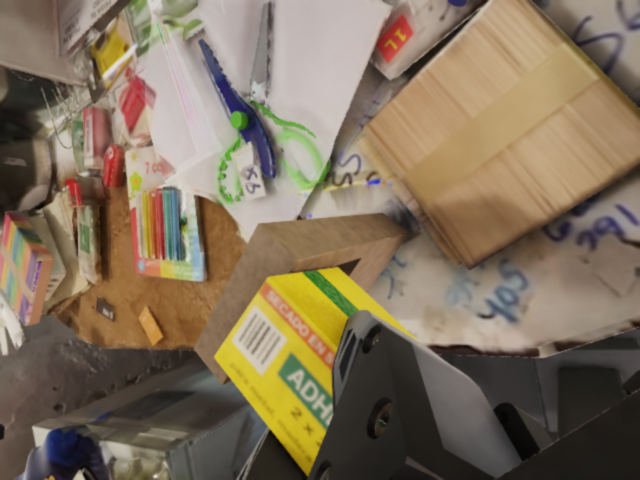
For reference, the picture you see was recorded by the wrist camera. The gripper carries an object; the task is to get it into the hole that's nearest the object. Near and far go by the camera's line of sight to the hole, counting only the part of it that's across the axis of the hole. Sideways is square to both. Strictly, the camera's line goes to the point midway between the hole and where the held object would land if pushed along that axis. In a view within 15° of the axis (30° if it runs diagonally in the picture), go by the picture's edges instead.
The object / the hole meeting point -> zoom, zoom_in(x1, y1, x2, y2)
zoom_in(10, 90, 400, 480)
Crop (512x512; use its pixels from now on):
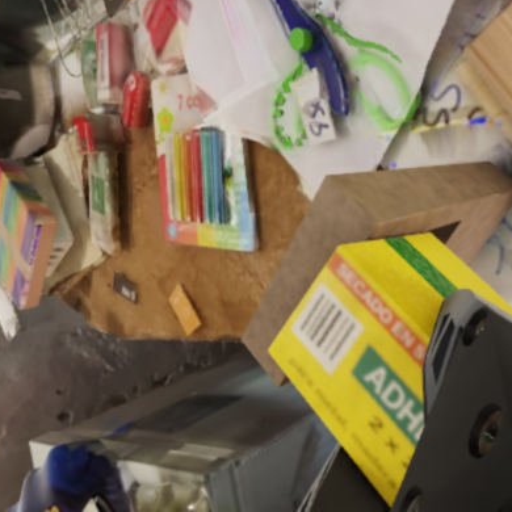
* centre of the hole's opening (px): [400, 272]
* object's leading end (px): [356, 283]
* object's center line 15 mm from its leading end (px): [387, 315]
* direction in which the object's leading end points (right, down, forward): [-0.70, -0.60, 0.38]
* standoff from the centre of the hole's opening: 1.0 mm
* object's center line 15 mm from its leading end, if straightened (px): [387, 315]
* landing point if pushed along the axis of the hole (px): [354, 281]
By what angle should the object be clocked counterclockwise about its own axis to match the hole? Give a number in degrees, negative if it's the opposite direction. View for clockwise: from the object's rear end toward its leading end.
7
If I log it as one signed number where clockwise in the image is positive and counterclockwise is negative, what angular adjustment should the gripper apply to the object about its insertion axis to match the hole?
-7°
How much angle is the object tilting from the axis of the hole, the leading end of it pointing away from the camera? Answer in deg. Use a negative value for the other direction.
1
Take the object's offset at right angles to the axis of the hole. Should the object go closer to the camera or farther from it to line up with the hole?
Farther
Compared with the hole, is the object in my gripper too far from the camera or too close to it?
It's too close to the camera.
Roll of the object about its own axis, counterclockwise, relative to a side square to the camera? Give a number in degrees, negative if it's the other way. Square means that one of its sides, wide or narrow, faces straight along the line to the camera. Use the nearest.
30
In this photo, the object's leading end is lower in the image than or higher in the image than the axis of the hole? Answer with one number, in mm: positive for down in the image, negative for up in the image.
13.6
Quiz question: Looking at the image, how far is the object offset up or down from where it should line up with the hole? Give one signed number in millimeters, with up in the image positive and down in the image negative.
-13.6 mm
